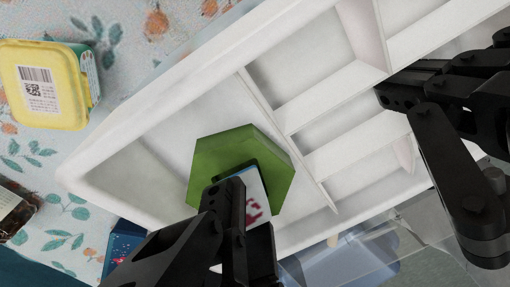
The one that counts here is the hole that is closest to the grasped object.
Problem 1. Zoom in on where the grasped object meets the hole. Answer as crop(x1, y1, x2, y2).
crop(200, 140, 300, 240)
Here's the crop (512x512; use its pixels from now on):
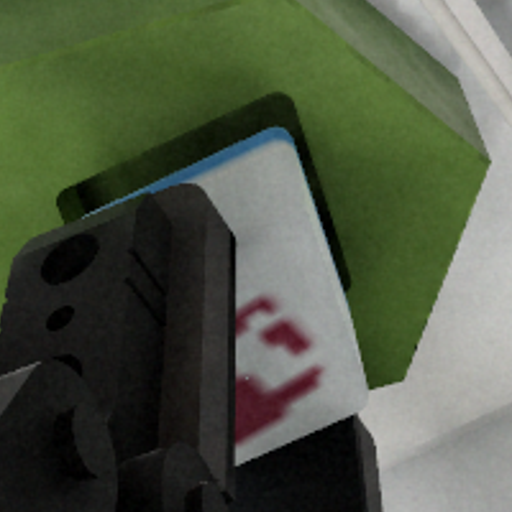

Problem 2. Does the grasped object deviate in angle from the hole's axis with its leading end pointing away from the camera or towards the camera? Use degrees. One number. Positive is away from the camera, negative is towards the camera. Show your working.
Leading end at (207, 265)
10 mm back along its center line: (212, 319)
If it were straight, that would be at (211, 319)
The difference has a component of 0.6 px towards the camera
At about 6.47 px/mm, that's 0.6 / 6.47 = 0.1 mm
Its back end leans asin(0.1 / 10) = 1° that way, so its leading end points away from the camera
=> 1

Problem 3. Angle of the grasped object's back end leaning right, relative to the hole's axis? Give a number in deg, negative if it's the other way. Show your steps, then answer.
Leading end at (207, 265)
10 mm back along its center line: (212, 319)
If it were straight, that would be at (211, 319)
The difference has a component of 1.3 px right
At about 8.54 px/mm, that's 1.3 / 8.54 = 0.2 mm
Its back end leans asin(0.2 / 10) = 1° that way, so its leading end points left
=> 1
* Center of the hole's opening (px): (204, 245)
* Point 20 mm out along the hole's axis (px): (212, 358)
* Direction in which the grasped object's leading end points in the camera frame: [-0.11, -0.48, 0.87]
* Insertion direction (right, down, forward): [-0.10, -0.49, 0.87]
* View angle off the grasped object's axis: 39°
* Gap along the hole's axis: 1.4 mm
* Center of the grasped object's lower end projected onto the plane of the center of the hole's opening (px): (206, 257)
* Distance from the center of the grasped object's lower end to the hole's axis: 2.0 mm
